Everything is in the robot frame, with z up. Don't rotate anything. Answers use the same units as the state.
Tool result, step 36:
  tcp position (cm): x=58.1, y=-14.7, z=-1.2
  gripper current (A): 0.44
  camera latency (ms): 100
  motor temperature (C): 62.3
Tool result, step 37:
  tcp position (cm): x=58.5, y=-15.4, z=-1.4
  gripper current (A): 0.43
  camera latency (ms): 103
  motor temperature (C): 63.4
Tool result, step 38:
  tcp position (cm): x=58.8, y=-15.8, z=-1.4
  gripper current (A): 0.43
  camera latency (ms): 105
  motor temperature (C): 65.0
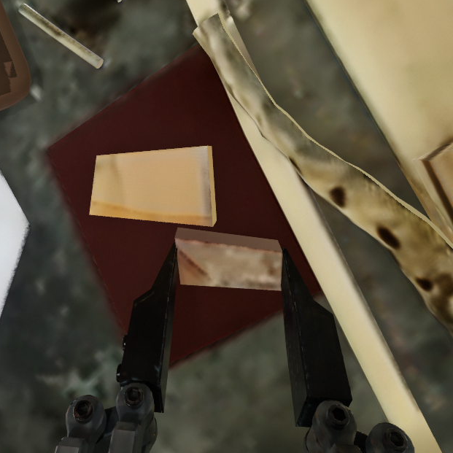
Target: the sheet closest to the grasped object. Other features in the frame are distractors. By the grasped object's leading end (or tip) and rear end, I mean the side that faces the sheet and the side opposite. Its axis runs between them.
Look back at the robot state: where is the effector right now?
x=58.8, y=-15.8, z=-1.4
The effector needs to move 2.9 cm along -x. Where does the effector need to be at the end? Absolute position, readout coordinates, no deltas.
x=55.9, y=-15.8, z=-1.4
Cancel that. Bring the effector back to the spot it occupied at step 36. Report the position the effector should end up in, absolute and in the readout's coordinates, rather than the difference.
x=58.1, y=-14.7, z=-1.2
